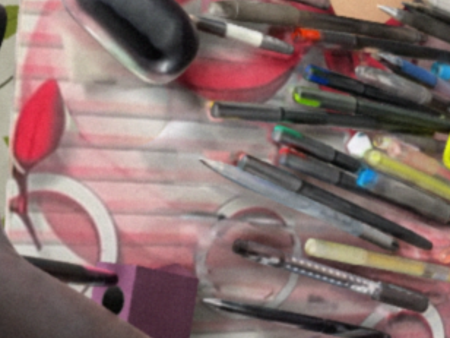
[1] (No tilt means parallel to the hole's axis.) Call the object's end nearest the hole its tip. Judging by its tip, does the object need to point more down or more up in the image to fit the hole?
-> down

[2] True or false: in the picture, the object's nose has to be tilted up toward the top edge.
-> False

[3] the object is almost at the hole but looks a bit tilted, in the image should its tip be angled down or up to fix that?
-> its tip should be angled down.

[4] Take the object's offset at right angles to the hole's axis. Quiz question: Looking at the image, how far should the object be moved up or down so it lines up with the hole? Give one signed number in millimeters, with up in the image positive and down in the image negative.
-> -9.5 mm

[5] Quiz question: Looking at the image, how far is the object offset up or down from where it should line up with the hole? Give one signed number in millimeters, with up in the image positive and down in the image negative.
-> +9.5 mm

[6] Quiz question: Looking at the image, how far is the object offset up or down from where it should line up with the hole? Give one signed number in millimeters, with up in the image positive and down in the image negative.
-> +9.5 mm

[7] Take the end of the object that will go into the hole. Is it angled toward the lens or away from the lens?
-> Away from the lens

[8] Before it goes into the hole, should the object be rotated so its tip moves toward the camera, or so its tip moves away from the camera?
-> It should be rotated so its tip moves toward the camera.

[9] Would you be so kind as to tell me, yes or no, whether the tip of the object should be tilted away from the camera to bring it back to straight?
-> No
